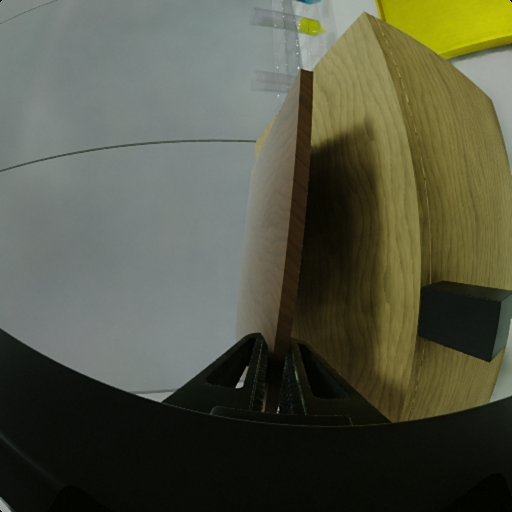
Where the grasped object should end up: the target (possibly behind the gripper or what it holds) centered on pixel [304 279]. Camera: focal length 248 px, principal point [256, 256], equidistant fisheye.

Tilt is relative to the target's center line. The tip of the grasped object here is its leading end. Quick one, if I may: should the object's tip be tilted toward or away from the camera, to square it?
Away

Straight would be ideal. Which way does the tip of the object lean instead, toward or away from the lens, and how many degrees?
Toward the lens, 6°

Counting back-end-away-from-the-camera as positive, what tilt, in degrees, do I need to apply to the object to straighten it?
-6 degrees

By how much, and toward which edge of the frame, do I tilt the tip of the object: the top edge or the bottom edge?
11° toward the top edge

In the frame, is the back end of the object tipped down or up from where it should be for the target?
up

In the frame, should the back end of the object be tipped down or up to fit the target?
down

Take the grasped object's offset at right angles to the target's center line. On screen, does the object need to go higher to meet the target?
No

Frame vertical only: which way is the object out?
Toward the top
